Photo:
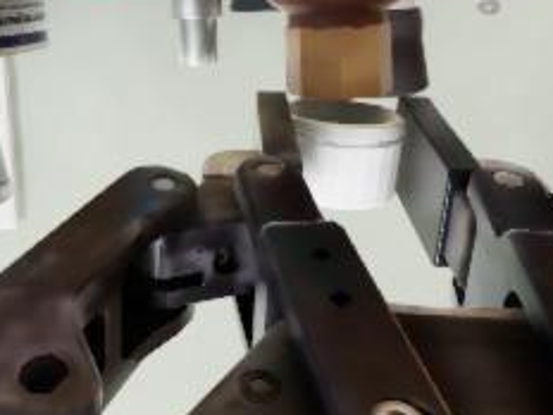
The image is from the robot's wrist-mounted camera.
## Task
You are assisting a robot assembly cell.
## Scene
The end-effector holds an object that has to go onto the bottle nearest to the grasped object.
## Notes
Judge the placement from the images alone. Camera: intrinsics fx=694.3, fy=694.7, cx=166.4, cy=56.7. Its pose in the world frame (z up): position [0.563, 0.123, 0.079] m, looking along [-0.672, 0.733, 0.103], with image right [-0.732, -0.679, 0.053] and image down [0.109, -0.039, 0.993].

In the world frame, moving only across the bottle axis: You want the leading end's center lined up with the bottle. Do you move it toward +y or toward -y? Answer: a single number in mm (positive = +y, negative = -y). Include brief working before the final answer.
Move to the right ≈ 0.0 mm, along [-0.55, -0.83, 0.00]
Move away from the viewer ≈ 5.4 mm, along [-0.83, 0.55, 0.00]
y: 0.0 × -0.83 + 5.4 × 0.55 = 3.0 mm
So: +3.0

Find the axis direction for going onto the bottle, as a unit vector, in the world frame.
[0.00, 0.00, -1.00]

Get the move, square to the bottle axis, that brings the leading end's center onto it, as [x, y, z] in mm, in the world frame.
[-4.5, 3.0, 0.0]

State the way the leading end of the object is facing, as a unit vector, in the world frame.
[-0.03, -0.09, -0.99]

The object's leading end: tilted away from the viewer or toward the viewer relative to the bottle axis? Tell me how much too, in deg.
Toward, 1 deg

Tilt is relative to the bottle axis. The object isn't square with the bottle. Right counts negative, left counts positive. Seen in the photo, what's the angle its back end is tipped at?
6°
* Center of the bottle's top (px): (338, 91)
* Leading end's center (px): (339, 111)
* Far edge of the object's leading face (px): (339, 98)
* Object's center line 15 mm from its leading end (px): (334, 172)
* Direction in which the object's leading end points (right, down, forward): [0.04, -0.99, -0.15]
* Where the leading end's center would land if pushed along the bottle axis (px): (338, 95)
